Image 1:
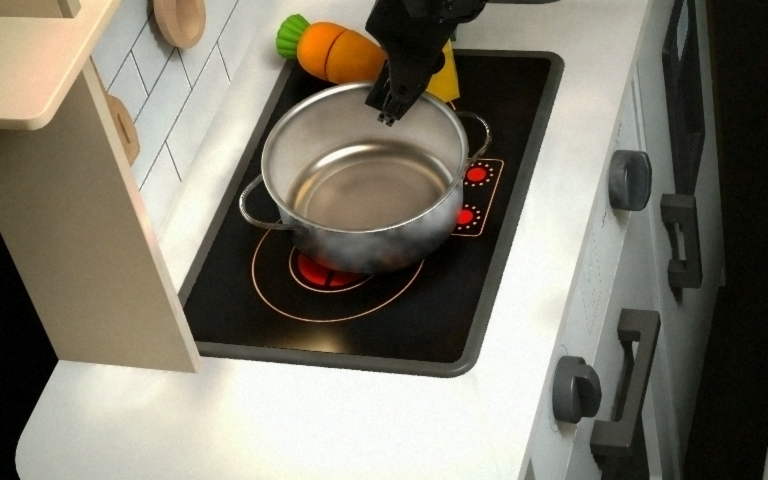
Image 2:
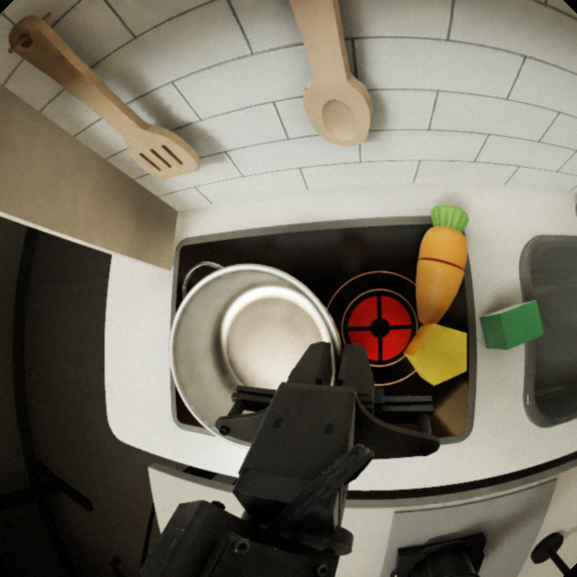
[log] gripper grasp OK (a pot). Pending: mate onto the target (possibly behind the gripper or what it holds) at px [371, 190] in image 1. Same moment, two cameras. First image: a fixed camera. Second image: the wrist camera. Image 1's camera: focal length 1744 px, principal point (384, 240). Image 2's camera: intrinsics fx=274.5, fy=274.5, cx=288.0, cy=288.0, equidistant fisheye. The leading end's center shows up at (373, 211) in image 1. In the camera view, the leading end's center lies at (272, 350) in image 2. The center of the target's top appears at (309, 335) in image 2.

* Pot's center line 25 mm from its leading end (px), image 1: (369, 184)

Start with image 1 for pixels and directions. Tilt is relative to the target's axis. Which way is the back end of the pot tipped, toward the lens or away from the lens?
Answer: Toward the lens

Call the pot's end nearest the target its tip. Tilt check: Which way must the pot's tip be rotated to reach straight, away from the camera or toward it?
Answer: The tip must be rotated 6° toward the camera.
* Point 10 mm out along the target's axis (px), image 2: (306, 335)
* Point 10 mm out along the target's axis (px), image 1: (368, 179)

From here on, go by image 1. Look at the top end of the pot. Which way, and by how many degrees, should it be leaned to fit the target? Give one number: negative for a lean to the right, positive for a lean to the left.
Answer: +4°
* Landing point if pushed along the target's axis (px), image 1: (376, 223)
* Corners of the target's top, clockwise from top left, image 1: (299, 50), (553, 57), (459, 364), (168, 338)

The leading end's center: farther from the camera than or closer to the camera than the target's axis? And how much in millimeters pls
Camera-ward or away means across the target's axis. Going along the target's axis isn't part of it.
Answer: 30 mm closer
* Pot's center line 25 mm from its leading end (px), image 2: (259, 355)
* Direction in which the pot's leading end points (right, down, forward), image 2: [0.30, 0.06, 0.95]
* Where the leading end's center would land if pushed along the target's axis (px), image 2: (276, 349)
